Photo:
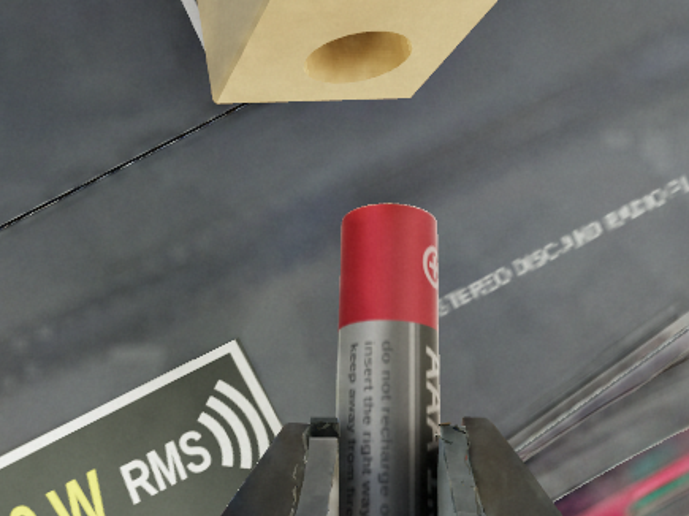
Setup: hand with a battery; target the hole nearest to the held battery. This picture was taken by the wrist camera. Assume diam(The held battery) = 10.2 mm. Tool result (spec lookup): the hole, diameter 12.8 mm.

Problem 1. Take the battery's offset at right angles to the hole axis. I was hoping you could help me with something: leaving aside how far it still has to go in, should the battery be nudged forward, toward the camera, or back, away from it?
back

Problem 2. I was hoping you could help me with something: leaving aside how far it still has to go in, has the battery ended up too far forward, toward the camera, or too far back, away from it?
forward

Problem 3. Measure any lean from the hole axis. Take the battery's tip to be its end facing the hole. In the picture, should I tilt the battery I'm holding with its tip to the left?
Yes

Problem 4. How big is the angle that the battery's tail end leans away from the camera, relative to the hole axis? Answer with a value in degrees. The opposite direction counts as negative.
-6.2

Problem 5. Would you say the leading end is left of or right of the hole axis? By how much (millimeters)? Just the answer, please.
0.2 mm left
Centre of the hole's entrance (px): (358, 58)
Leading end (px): (389, 208)
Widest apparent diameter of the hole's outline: 111 px
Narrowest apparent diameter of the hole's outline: 47 px
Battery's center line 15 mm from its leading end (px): (388, 345)
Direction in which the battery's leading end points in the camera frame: [0.03, -0.90, 0.43]
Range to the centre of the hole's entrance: 11.5 cm
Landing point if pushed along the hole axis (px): (356, 56)
